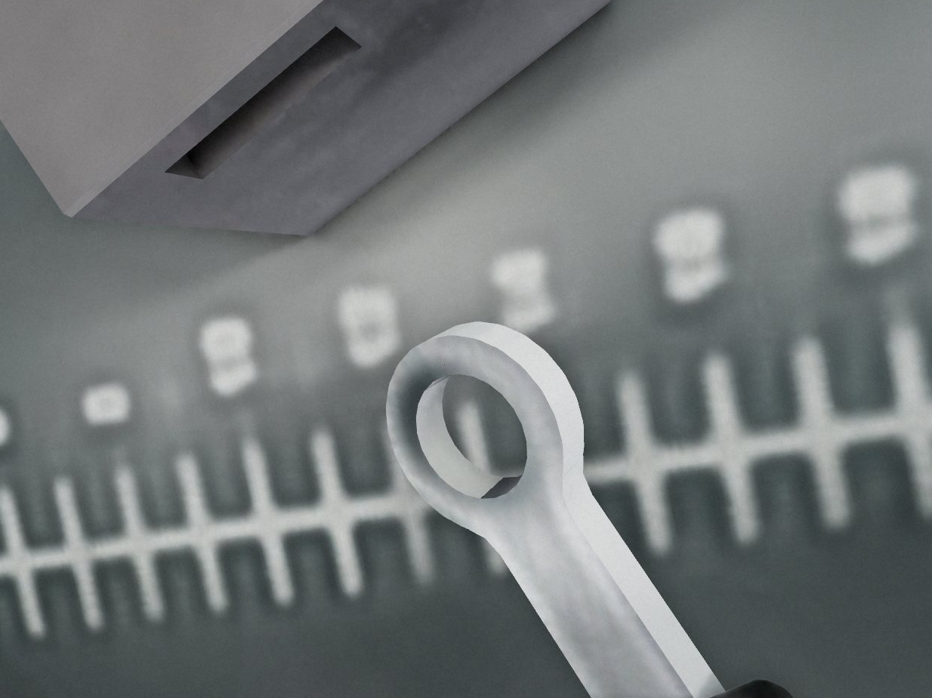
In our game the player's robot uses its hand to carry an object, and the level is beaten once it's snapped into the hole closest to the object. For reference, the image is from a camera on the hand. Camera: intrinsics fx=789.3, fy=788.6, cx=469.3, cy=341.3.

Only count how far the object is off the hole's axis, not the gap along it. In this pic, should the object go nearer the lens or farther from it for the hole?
Nearer

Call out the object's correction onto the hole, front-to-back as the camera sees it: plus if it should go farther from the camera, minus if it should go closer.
-2.7 mm

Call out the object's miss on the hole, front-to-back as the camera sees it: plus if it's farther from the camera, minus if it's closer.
+2.7 mm
